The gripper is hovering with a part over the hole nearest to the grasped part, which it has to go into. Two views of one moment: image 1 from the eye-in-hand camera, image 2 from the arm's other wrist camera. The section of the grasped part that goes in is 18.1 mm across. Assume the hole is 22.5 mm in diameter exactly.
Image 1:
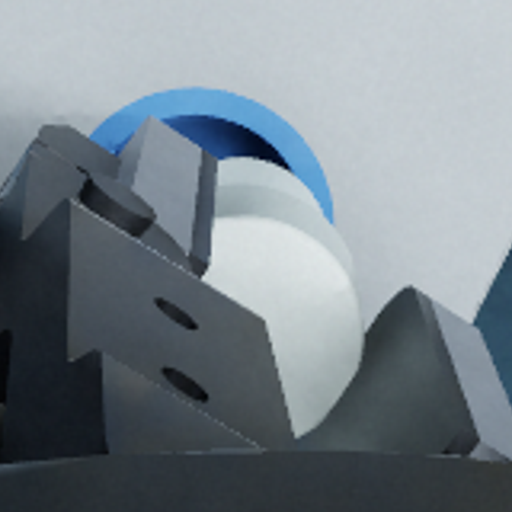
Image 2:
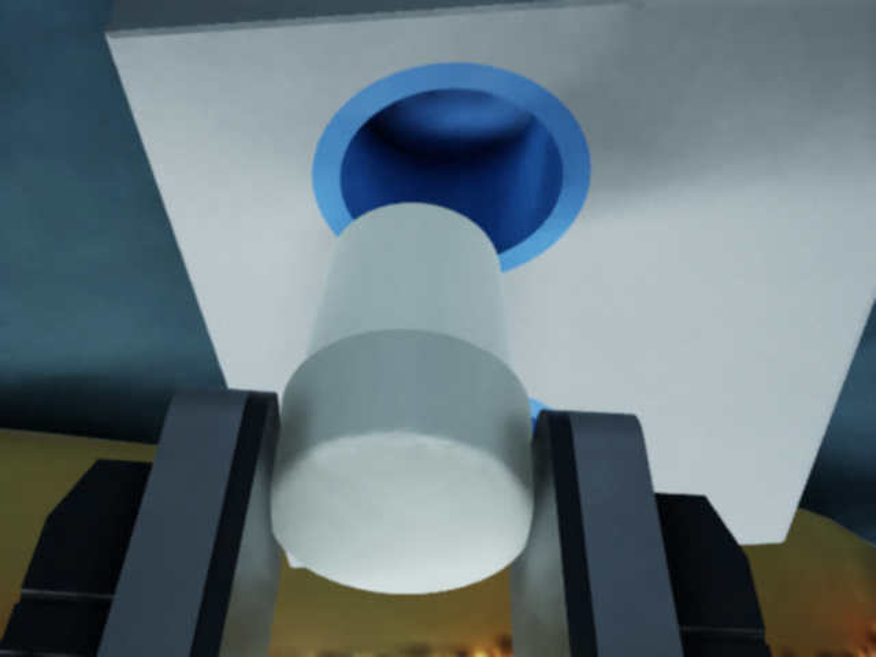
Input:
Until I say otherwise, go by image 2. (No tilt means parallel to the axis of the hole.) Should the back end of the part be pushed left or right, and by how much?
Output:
Right, 2.2°

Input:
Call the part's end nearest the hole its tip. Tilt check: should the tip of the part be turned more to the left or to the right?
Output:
left

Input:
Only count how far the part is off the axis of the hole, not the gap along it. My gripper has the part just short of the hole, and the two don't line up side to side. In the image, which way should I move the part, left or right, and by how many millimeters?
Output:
Right, 3.9 mm

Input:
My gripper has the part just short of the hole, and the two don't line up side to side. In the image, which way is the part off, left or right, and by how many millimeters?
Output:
Left, 3.9 mm

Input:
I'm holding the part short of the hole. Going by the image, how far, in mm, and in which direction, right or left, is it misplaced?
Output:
3.9 mm, left

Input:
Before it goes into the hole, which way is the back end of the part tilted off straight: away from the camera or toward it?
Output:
The back end is tilted 3.9° toward the camera.

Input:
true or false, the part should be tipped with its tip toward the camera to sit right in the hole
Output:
true

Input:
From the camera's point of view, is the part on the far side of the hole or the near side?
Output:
The far side

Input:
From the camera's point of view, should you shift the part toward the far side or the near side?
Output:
The near side

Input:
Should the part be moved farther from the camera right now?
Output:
No
